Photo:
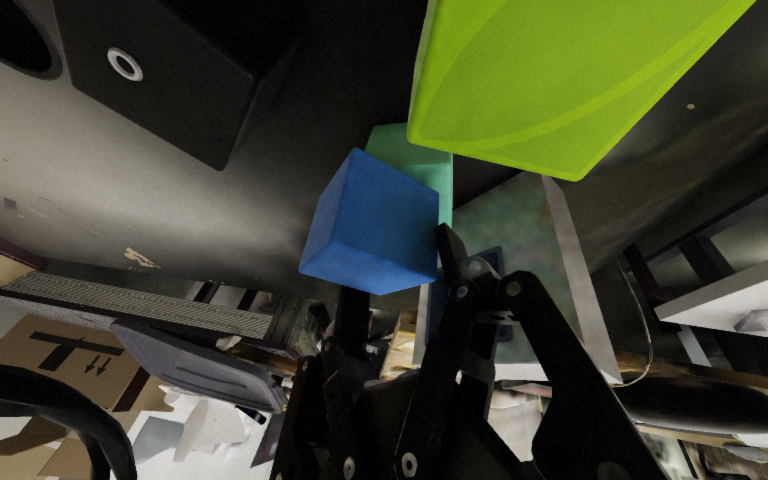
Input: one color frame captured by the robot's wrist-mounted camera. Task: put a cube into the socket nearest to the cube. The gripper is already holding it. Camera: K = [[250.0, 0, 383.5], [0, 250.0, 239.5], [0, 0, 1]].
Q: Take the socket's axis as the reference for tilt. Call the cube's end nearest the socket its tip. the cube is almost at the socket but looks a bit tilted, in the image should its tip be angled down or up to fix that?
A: its tip should be angled down.
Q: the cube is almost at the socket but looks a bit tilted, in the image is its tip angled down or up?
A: its tip is angled up.
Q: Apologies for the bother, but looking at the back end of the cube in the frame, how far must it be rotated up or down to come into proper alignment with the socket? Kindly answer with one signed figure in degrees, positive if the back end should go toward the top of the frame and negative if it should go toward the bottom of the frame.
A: +9°
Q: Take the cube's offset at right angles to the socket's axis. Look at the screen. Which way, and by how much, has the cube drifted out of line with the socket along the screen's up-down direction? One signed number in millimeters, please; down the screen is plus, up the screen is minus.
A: -10.8 mm
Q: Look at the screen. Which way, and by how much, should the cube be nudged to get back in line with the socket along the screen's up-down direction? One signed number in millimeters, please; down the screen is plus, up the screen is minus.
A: +10.8 mm
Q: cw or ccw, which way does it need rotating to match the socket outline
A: ccw
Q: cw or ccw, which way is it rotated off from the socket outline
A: cw
